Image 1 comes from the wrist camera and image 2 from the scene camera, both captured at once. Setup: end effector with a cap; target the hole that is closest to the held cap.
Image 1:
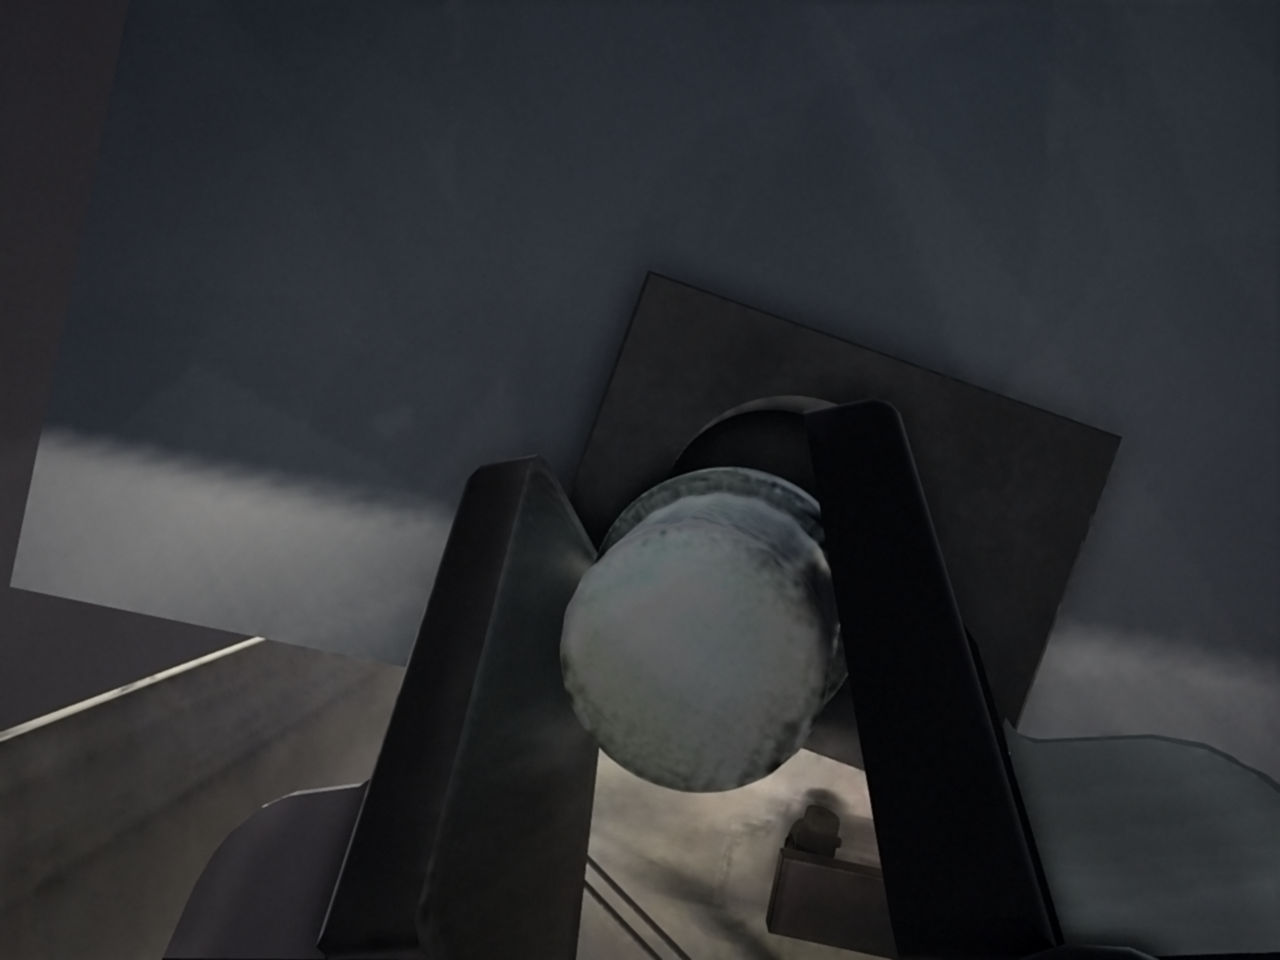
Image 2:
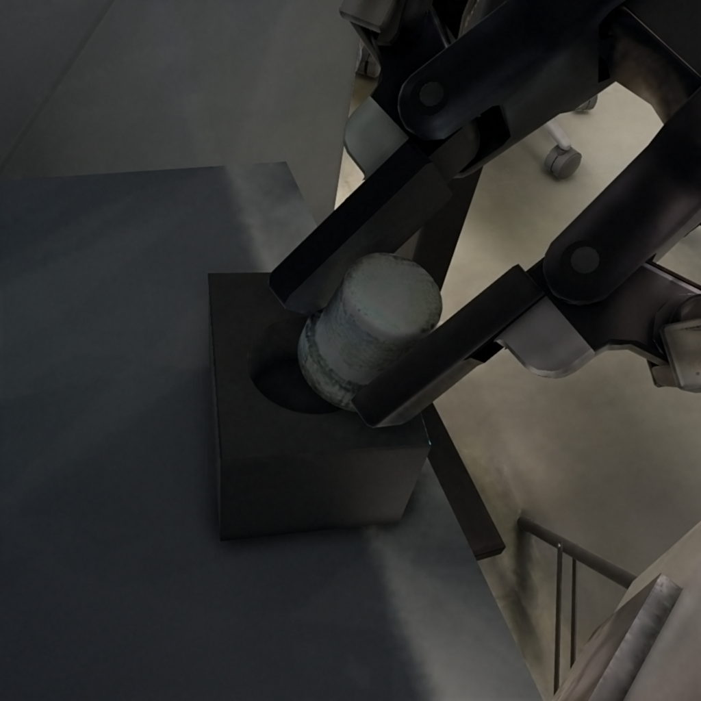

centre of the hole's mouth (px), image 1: [789, 526]
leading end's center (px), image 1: [729, 592]
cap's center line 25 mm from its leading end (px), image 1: [687, 663]
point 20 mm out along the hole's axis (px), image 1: [828, 538]
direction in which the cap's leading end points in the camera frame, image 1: [0.23, -0.06, 0.97]
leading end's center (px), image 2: [354, 360]
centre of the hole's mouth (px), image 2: [311, 362]
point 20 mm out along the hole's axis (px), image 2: [321, 297]
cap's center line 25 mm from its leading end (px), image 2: [396, 290]
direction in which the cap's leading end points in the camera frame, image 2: [-0.30, 0.52, 0.80]
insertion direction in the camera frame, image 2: [-0.15, 0.66, 0.74]
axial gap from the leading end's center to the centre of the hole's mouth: 5 mm
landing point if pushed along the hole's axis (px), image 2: [351, 375]
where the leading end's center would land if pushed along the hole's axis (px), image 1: [725, 586]
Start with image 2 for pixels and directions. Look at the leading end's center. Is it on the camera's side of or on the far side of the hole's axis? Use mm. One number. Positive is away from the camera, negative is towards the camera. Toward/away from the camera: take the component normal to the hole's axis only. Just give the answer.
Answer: -1
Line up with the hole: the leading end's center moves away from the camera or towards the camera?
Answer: away
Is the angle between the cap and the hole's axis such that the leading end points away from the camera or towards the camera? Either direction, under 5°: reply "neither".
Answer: away
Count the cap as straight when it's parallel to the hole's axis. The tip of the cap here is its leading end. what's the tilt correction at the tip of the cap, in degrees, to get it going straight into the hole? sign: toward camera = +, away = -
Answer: +7°
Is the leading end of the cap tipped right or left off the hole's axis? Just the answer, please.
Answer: left
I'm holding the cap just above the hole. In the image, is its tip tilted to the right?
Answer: No
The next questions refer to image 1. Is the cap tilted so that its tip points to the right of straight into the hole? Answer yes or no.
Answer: yes
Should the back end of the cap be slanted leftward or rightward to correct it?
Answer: It should be slanted rightward.
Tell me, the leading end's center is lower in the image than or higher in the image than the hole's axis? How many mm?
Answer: lower, 6 mm
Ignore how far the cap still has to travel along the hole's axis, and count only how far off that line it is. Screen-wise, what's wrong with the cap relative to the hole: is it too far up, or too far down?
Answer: It's too far down on the screen.
